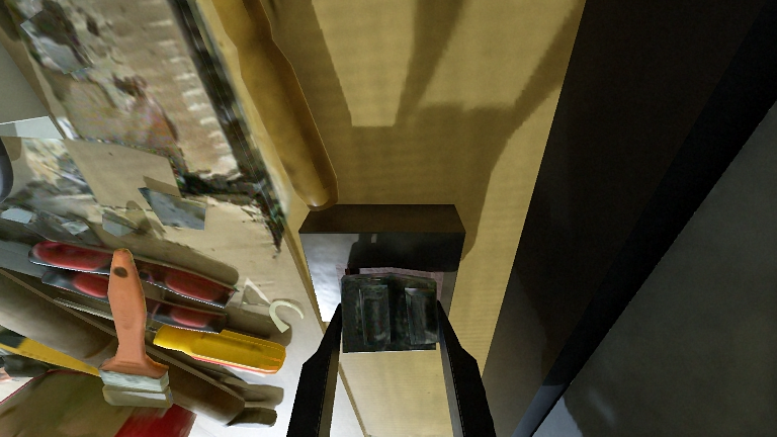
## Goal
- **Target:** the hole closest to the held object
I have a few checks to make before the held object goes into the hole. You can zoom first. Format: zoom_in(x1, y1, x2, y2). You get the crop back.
zoom_in(300, 190, 480, 370)
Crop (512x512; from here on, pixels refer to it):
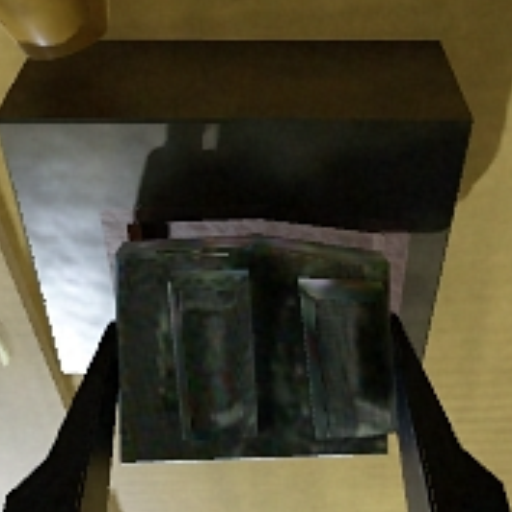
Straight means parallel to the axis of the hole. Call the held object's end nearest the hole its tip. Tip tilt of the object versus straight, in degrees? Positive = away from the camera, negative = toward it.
+31°
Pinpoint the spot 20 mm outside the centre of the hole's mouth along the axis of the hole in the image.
[254, 369]
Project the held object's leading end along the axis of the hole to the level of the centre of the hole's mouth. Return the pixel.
[254, 288]
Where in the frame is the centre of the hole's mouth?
[255, 289]
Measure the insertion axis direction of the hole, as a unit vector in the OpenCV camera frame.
[0.02, -0.55, 0.84]
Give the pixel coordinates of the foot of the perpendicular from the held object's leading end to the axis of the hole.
[254, 335]
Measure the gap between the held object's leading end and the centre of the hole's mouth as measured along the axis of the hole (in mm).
12.0 mm
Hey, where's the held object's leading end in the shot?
[254, 334]
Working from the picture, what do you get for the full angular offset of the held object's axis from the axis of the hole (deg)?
31°
